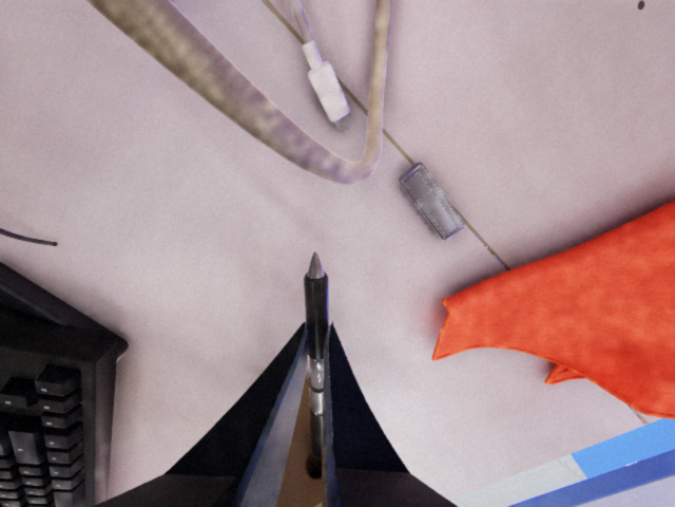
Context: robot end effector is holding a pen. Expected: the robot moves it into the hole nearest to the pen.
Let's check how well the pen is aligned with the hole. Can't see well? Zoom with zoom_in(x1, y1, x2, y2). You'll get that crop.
zoom_in(270, 390, 380, 500)
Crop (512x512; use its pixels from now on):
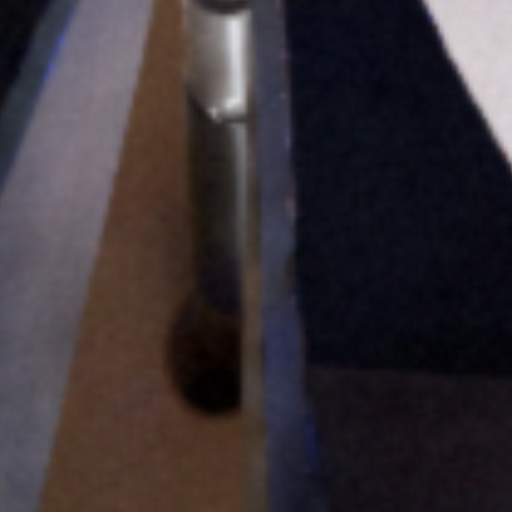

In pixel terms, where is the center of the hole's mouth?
(219, 348)

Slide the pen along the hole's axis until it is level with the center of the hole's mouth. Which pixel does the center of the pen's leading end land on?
(239, 268)

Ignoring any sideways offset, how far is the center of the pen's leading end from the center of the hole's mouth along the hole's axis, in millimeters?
1 mm

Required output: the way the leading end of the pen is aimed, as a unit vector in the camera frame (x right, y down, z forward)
[-0.01, 0.91, 0.42]

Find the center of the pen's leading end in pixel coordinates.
(239, 266)

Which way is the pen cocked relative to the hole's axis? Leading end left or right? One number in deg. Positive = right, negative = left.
1

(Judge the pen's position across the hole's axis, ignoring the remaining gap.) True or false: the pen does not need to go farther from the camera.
True

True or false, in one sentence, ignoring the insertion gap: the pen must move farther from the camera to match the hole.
False, it must not move farther from the camera.

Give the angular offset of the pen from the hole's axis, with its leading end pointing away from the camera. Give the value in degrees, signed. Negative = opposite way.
0

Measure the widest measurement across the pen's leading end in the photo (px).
108 px

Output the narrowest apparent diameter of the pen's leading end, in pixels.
91 px
